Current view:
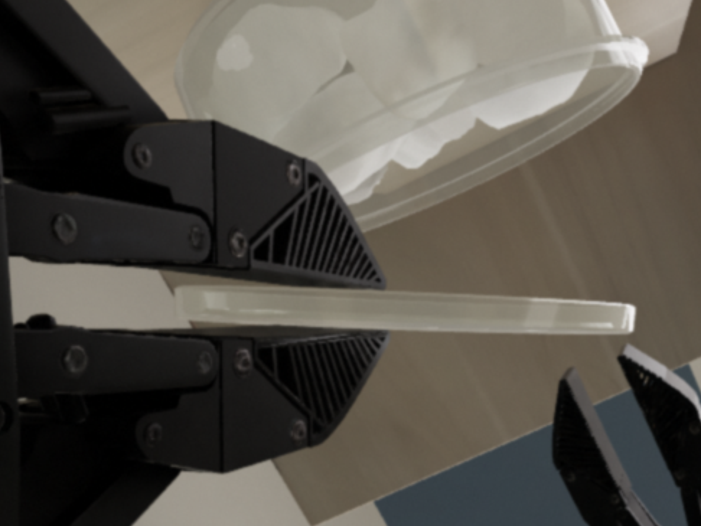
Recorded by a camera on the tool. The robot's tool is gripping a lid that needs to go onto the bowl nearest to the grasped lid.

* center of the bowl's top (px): [447, 168]
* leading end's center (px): [422, 298]
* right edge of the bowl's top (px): [638, 84]
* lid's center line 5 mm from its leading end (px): [422, 312]
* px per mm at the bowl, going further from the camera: 0.5
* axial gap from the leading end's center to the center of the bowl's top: 35.9 mm
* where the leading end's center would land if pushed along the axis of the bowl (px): [374, 205]
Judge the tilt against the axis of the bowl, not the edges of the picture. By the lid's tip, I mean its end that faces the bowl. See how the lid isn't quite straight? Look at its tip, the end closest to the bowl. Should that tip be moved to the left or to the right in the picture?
Left
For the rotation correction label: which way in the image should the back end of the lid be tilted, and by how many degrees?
Right, 27°
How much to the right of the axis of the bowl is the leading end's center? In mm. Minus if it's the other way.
-28.4
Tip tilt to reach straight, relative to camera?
2° toward the camera.
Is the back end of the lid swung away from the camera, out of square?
No
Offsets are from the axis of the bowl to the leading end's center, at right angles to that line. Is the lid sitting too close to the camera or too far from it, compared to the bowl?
Too far
